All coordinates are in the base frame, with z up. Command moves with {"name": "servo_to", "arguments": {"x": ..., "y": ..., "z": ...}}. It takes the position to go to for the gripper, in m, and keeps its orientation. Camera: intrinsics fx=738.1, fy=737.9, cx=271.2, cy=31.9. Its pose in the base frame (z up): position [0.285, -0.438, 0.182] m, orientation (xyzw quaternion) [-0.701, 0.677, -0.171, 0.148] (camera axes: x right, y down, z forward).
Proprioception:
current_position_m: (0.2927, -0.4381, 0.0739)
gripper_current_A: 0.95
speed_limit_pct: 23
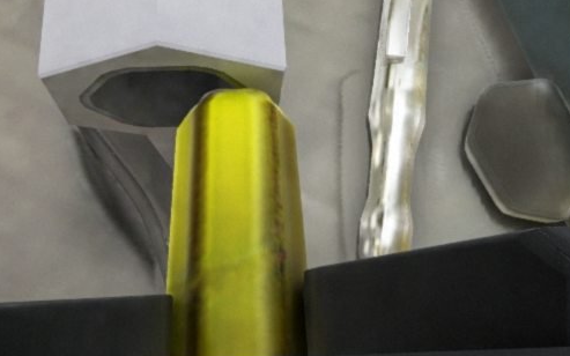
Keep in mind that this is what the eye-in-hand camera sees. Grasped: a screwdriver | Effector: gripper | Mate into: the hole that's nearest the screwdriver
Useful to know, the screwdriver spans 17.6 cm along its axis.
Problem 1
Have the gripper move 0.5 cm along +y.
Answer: {"name": "servo_to", "arguments": {"x": 0.2927, "y": -0.4331, "z": 0.0739}}
